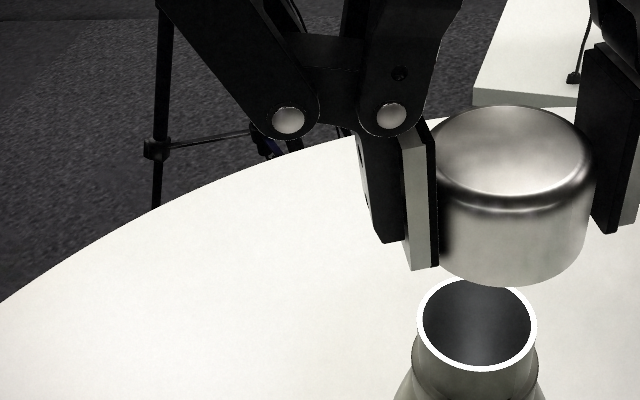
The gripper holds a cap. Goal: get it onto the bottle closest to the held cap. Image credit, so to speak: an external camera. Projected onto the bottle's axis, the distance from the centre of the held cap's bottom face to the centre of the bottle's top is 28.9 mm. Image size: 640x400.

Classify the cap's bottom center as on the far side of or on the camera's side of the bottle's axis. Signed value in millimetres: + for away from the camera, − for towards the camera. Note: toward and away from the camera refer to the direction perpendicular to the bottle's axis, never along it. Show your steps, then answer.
Bottom at [499, 229], bottle at [475, 319]
Gap along the axis ≈ 28.9 mm
Pushed straight on, it lands at [492, 301]
Its miss has a component of 20.1 px away from the camera
Scale that way ≈ 2.91 px/mm
Offset = 20.1 / 2.91 = 6.9 mm
=> 6.9
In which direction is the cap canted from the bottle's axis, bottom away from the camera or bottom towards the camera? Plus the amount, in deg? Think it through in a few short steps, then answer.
If it were straight, the cap would be seen about 44° from end-on
It's seen about 44° from end-on
Its top leans 44 - 44 = 0°
=> 0°
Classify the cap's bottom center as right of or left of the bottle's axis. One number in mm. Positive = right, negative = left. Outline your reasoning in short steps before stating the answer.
Bottom at [499, 229], bottle at [475, 319]
Gap along the axis ≈ 28.9 mm
Pushed straight on, it lands at [492, 301]
Its miss has a component of 15.7 px right
Scale that way ≈ 3.75 px/mm
Offset = 15.7 / 3.75 = 4.2 mm
=> 4.2
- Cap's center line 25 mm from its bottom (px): [504, 151]
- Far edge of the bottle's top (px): [479, 274]
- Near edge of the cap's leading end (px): [495, 291]
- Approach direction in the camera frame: [0.13, 0.73, 0.67]
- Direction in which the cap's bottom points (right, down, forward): [0.15, 0.73, 0.67]
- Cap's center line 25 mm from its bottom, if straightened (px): [505, 151]
